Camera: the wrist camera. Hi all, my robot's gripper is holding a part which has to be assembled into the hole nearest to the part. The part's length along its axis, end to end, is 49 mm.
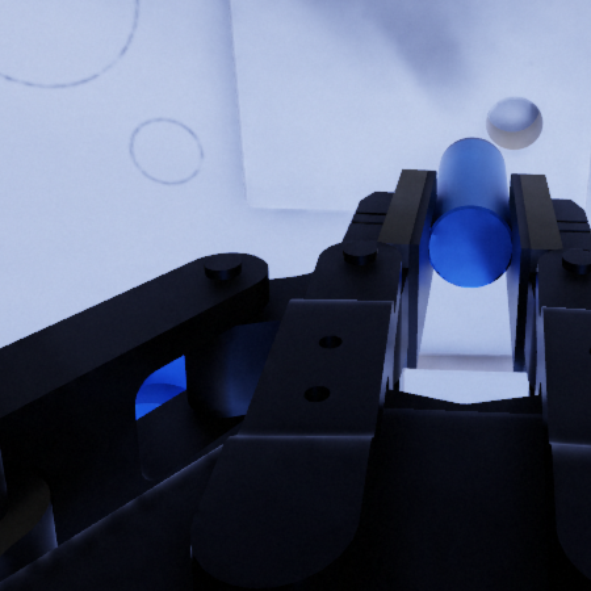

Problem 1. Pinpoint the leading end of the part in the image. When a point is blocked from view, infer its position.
(472, 168)
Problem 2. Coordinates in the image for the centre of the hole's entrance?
(514, 123)
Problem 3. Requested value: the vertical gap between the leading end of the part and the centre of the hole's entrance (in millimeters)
43.7
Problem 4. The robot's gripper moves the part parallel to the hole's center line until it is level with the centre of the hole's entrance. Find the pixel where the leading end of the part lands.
(473, 104)
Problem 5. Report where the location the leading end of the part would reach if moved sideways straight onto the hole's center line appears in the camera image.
(521, 191)
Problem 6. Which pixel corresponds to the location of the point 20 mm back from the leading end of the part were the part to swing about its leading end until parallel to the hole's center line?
(471, 208)
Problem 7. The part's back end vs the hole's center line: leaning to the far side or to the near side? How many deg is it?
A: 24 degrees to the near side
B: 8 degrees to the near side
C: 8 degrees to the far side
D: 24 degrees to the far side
B
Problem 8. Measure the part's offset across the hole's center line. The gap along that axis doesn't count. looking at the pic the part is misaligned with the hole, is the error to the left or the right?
to the left
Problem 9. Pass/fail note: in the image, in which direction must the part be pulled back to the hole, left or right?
Right
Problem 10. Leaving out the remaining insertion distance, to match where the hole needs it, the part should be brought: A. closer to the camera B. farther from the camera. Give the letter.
B
